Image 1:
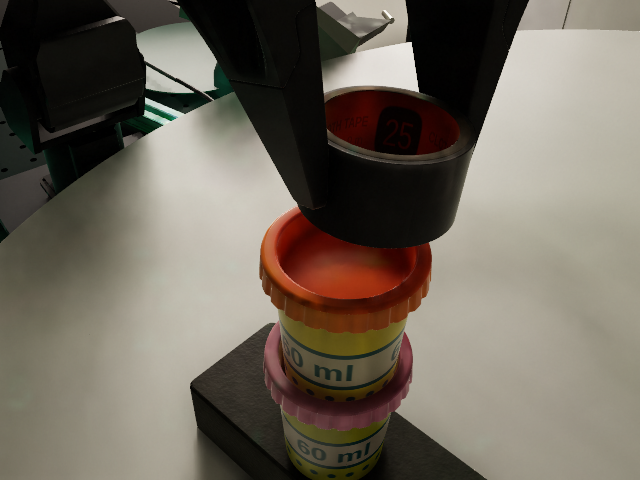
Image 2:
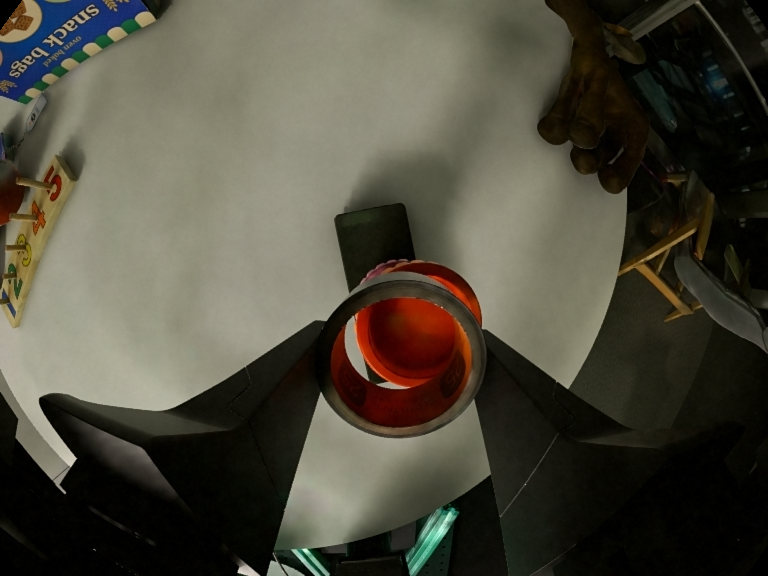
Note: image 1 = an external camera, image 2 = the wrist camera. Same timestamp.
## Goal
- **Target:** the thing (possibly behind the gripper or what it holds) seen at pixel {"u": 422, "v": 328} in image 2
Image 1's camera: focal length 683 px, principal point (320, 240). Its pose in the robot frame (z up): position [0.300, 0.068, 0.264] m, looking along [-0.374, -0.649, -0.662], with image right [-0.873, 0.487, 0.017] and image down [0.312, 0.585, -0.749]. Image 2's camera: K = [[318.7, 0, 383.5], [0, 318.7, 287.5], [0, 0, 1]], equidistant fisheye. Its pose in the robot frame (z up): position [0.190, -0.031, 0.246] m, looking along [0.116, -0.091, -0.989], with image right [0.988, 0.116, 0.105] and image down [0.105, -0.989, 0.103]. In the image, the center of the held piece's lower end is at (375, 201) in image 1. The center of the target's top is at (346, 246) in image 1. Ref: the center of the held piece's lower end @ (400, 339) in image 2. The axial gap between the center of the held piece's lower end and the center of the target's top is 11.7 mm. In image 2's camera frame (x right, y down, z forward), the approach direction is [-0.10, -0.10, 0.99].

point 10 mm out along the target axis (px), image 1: (347, 220)
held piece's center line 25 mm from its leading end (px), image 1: (388, 121)
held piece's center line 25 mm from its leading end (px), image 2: (402, 367)
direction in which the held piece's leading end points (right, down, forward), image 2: [0.02, -0.14, 0.99]
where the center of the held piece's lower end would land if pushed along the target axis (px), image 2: (395, 331)
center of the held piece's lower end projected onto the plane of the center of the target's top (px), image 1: (372, 232)
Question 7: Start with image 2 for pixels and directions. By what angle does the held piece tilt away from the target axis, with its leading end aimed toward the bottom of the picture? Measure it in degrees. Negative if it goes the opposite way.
-2
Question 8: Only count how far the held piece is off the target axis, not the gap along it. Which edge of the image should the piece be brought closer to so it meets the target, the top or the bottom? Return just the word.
top
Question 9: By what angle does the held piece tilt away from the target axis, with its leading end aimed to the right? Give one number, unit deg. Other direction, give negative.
7
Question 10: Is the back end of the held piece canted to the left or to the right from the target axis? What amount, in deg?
left, 7 deg
